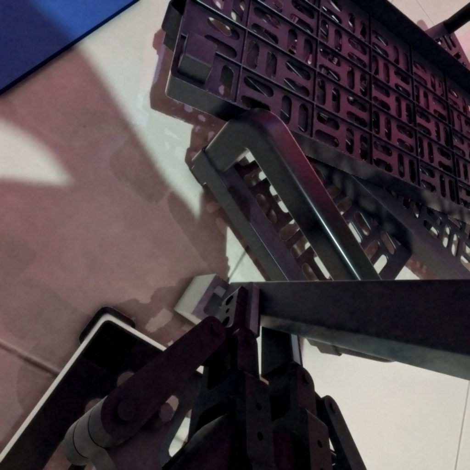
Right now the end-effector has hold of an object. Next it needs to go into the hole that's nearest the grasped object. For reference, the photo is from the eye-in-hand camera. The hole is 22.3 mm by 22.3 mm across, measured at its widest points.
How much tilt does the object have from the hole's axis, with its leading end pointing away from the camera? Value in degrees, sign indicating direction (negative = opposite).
+0.4
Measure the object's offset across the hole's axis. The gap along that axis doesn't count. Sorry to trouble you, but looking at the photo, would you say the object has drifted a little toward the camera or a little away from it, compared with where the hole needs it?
away
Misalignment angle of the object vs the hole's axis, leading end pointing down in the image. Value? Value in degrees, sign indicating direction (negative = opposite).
-1.1
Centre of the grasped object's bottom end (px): (235, 300)
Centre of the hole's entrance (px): (221, 305)
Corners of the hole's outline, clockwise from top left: (218, 284), (240, 301), (225, 327), (201, 311)
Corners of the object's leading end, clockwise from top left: (231, 280), (252, 296), (238, 321), (216, 305)
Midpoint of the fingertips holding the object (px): (261, 313)
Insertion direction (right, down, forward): [-0.44, 0.17, 0.88]
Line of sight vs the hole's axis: 23.7°
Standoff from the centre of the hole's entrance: 2 mm
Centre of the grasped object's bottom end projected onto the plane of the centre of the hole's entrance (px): (233, 300)
